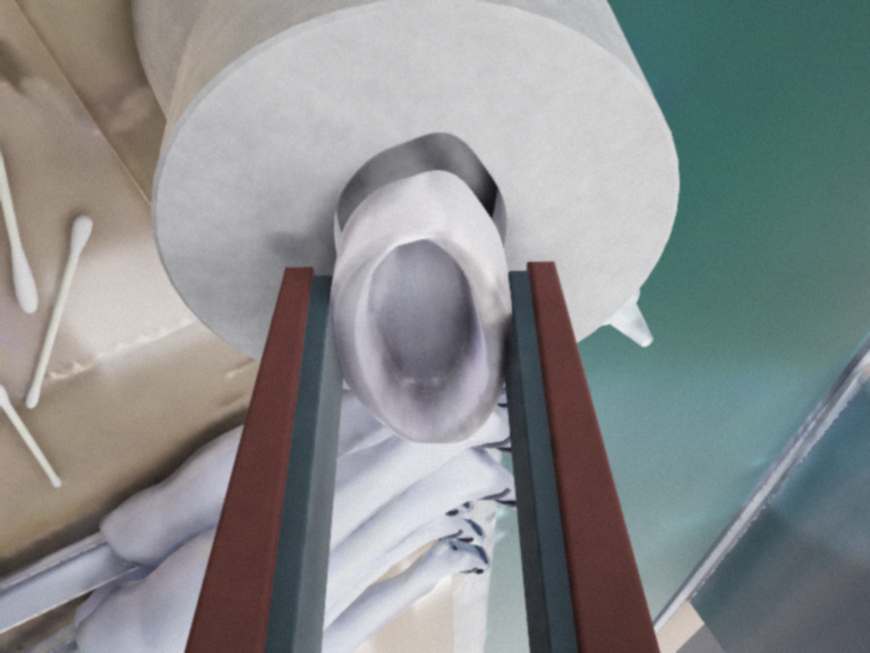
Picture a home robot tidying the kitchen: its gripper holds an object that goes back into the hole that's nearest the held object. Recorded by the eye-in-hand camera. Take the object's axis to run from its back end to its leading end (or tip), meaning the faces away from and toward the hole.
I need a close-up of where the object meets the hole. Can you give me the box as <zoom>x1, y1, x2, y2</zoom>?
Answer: <zoom>250, 40, 630, 420</zoom>
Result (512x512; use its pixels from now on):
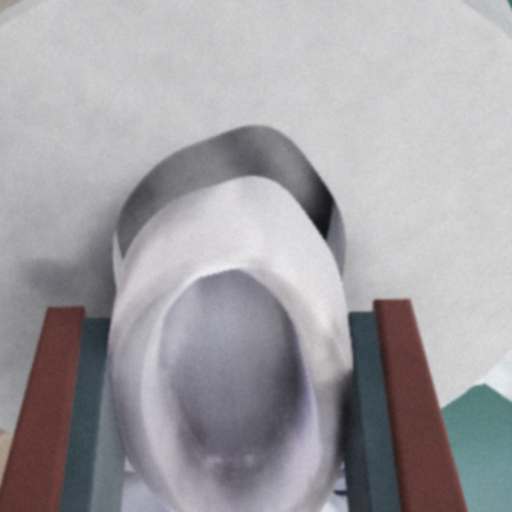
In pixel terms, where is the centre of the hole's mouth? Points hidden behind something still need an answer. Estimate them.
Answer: (231, 284)
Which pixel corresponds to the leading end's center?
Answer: (232, 327)
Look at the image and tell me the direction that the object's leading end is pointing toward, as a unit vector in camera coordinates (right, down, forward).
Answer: [-0.01, -0.75, 0.66]
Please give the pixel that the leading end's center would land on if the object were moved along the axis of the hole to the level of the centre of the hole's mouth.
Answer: (228, 295)
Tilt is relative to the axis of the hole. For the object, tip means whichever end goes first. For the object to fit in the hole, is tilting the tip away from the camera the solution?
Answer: No
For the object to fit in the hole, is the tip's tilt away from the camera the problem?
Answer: Yes
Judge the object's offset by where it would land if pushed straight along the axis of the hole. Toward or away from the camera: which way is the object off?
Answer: Away from the camera
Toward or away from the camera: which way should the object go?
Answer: Toward the camera
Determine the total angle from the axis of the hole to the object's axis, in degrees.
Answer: 5 deg
